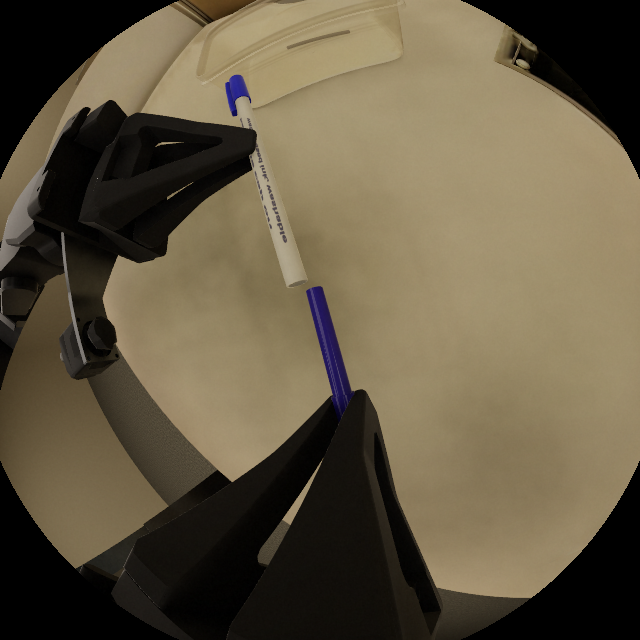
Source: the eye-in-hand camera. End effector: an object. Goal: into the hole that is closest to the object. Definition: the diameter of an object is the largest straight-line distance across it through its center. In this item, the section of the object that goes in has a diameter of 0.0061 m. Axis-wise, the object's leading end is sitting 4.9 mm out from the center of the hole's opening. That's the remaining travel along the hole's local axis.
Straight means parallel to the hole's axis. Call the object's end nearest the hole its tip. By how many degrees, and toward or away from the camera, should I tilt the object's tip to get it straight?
8 degrees, toward the camera.

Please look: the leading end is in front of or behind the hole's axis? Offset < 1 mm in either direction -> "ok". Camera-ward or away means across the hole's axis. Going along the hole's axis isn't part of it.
in front

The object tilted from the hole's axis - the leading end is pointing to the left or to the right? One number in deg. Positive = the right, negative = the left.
3
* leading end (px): (314, 289)
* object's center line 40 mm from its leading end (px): (345, 404)
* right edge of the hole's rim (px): (306, 281)
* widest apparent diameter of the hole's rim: 18 px
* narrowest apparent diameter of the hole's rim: 4 px
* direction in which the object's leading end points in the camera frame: [-0.25, -0.95, 0.19]
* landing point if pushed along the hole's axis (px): (310, 276)
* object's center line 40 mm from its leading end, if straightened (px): (349, 398)
